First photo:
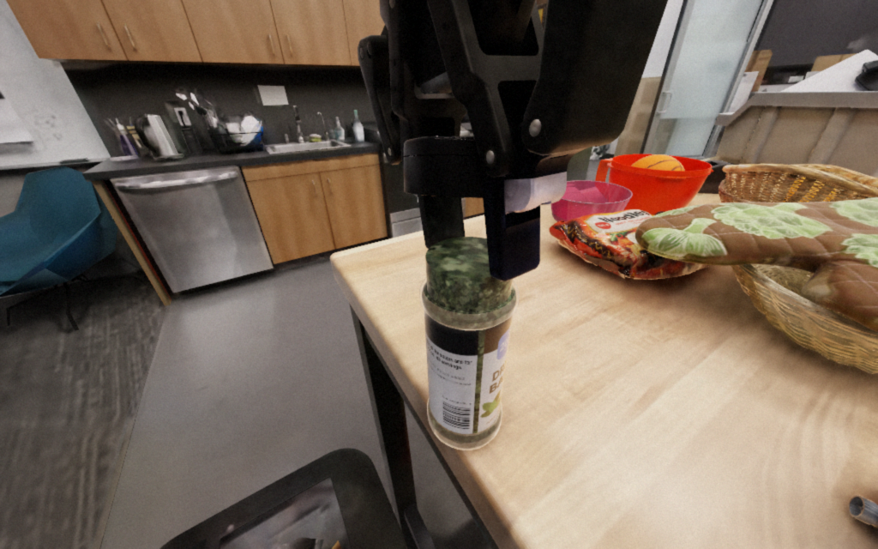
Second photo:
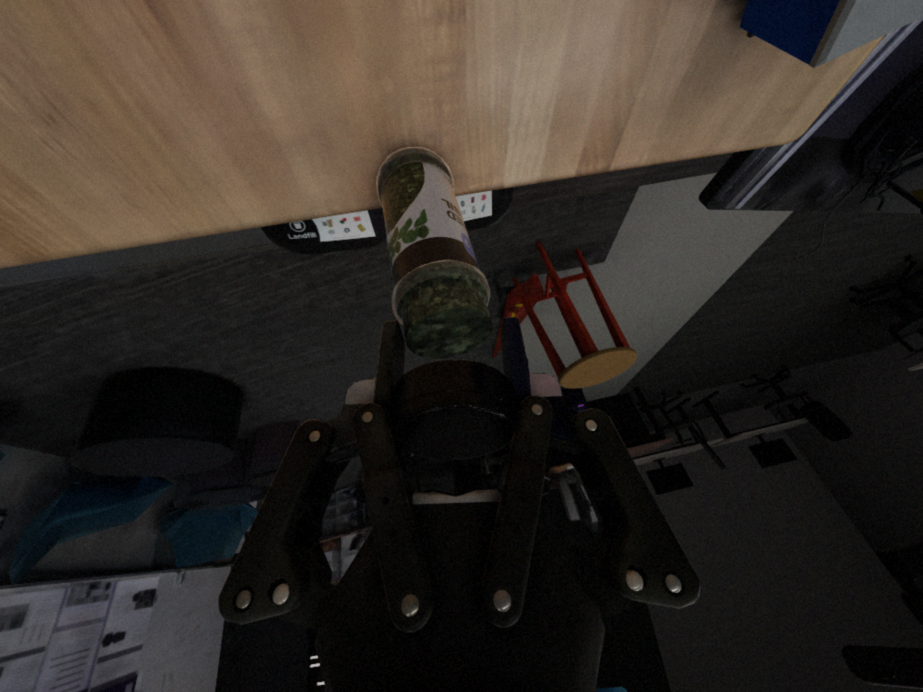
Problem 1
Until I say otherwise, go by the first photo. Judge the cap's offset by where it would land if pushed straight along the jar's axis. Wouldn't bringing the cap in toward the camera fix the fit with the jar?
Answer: Yes

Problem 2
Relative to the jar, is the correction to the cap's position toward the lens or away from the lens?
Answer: Toward the lens

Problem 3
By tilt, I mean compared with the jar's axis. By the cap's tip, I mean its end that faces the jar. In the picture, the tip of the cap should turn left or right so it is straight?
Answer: right

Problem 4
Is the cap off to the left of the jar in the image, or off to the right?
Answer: It's off to the left.

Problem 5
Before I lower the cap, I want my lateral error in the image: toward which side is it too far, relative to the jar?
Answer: The left.

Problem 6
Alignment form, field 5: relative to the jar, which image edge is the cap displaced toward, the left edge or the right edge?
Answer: Left edge

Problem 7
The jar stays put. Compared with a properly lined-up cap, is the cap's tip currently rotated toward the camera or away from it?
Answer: The tip is rotated 13° toward the camera.
